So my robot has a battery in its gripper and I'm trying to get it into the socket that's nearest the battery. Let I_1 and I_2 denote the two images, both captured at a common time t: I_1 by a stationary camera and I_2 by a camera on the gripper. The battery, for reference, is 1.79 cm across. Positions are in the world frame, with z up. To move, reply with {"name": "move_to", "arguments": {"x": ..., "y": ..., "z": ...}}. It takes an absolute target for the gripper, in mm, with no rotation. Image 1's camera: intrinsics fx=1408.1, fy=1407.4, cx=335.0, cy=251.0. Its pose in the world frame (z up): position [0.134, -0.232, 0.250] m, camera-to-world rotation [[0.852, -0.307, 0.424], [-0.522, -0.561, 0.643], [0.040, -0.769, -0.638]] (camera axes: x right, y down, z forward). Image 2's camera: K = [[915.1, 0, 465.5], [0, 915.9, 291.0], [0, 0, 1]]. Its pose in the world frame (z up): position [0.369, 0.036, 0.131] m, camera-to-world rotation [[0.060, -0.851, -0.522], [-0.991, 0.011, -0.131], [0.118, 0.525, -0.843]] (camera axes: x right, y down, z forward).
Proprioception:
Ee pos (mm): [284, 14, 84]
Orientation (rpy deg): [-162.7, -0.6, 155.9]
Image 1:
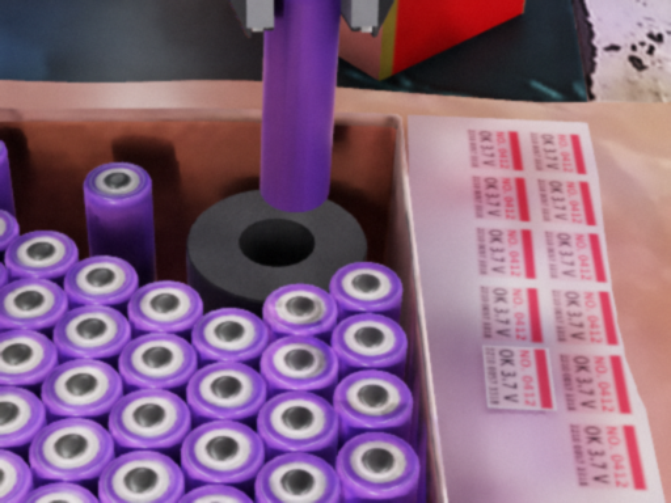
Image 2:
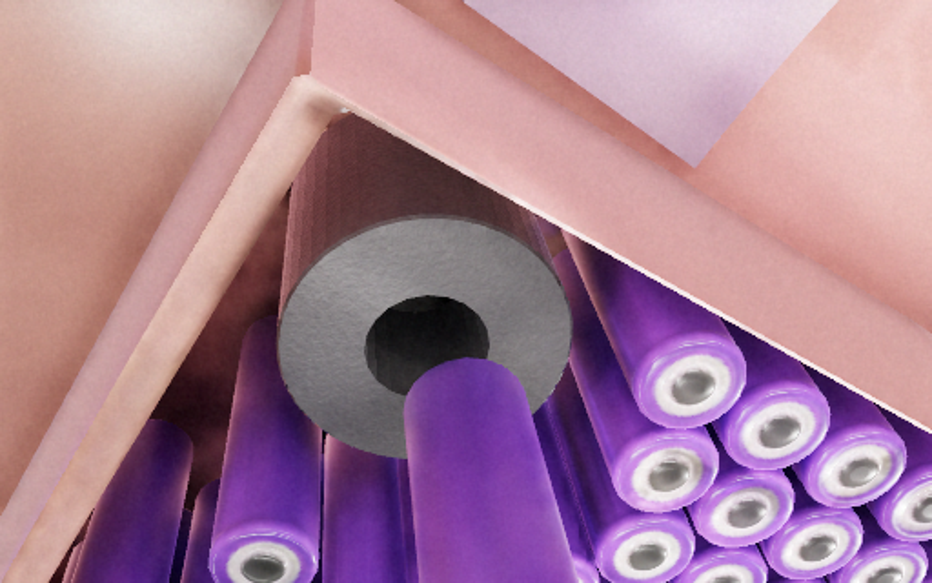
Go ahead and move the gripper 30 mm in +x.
{"name": "move_to", "arguments": {"x": 314, "y": 14, "z": 84}}

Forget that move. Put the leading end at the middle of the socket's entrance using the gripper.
{"name": "move_to", "arguments": {"x": 281, "y": 18, "z": 66}}
